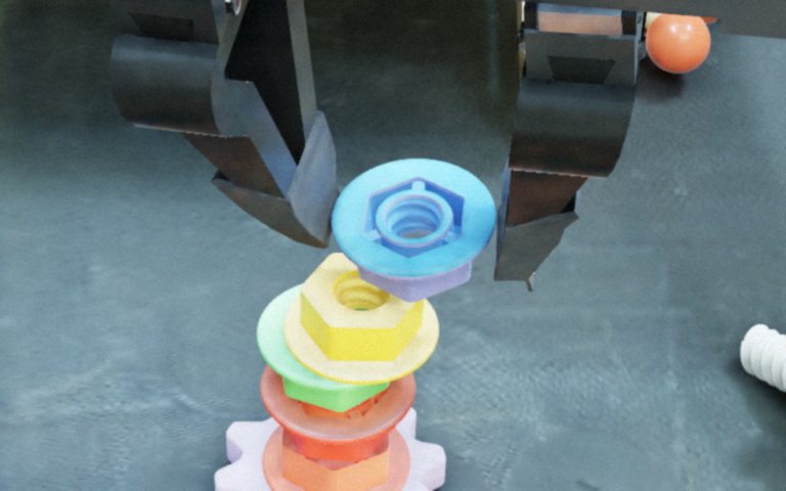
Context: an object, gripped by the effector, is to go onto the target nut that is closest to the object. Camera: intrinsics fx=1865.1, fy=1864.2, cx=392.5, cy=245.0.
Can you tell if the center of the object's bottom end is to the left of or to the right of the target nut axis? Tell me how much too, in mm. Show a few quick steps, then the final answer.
Lower end at [416, 255], target nut at [362, 289]
Gap along the axis ≈ 9.1 mm
Pushed straight on, it lands at [414, 286]
Its miss has a component of 52.5 px right
Scale that way ≈ 4.6 px/mm
Offset = 52.5 / 4.6 = 11.4 mm
Answer: 11.4 mm right
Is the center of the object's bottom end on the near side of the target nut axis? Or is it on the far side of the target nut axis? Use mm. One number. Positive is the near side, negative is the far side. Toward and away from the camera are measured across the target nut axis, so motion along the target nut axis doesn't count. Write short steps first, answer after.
Lower end at [416, 255], target nut at [362, 289]
Gap along the axis ≈ 9.1 mm
Pushed straight on, it lands at [414, 286]
Its miss has a component of 4.3 px to the far side
Scale that way ≈ 3.13 px/mm
Offset = 4.3 / 3.13 = 1.4 mm
Answer: -1.4
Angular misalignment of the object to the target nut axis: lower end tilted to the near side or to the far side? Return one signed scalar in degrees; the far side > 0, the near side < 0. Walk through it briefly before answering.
Lower end at [416, 255]
10 mm back along its center line: [414, 223]
If it were straight, that would be at [418, 220]
The difference has a component of 2.9 px to the near side
At about 3.1 px/mm, that's 2.9 / 3.1 = 0.9 mm
Its tail end leans asin(0.9 / 10) = 5° that way, so its lower end points to the far side
Answer: 5
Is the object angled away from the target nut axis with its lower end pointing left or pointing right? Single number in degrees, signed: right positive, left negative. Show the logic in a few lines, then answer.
Lower end at [416, 255]
10 mm back along its center line: [414, 223]
If it were straight, that would be at [418, 220]
The difference has a component of 4.1 px left
At about 4.74 px/mm, that's 4.1 / 4.74 = 0.9 mm
Its tail end leans asin(0.9 / 10) = 5° that way, so its lower end points right
Answer: 5
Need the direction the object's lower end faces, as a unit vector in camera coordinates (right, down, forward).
[0.06, 0.68, 0.73]
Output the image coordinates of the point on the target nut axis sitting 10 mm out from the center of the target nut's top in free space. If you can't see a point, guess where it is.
[363, 254]
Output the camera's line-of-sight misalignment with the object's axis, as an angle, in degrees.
43
